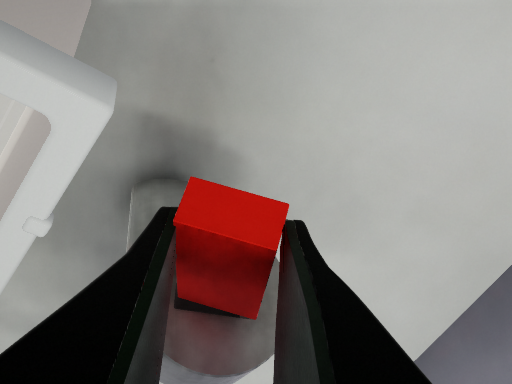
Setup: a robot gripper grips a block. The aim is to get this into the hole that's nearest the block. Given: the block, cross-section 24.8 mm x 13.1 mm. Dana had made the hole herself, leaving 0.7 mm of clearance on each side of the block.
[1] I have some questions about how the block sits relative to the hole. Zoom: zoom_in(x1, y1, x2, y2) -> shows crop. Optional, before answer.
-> zoom_in(120, 124, 380, 384)
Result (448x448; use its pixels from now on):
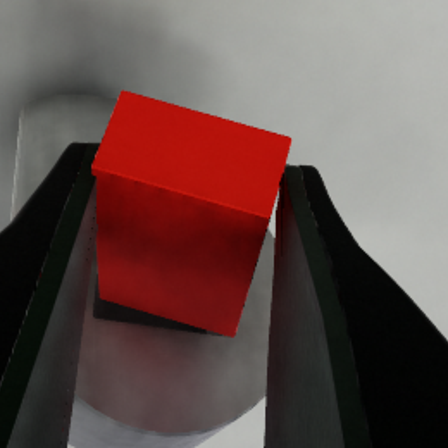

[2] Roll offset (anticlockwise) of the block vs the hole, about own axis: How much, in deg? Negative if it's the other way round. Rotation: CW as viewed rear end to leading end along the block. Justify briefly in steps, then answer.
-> Across its leading end, its midline runs from (110, 265) to (243, 304)
Matched to the hole, that would run from (107, 281) to (246, 288)
So it's rolled about 14° clockwise
=> -14

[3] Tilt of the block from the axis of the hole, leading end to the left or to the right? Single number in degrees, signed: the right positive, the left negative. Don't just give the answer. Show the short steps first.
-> Leading end at (177, 285)
50 mm back along its center line: (193, 153)
If it were straight, that would be at (287, 160)
The difference has a component of 91.2 px to the left
At about 6.94 px/mm, that's 91.2 / 6.94 = 13.1 mm
Its rear end leans asin(13.1 / 50) = 15° that way, so its leading end points to the right
=> 15

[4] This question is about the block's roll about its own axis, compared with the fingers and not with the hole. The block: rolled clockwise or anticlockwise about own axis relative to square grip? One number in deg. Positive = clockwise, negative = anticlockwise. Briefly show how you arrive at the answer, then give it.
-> Across its leading end, its midline runs from (110, 265) to (243, 304)
Square in the fingers, that would run from (107, 278) to (246, 291)
So it's rolled about 12° clockwise
=> 12

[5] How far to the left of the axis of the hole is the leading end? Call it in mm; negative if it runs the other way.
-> -0.6
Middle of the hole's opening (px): (166, 289)
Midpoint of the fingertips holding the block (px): (180, 243)
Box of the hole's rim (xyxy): [92, 241, 234, 338]
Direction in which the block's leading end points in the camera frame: [-0.09, 0.50, 0.86]
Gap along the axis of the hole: 4.5 mm
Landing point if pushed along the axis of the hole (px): (169, 293)
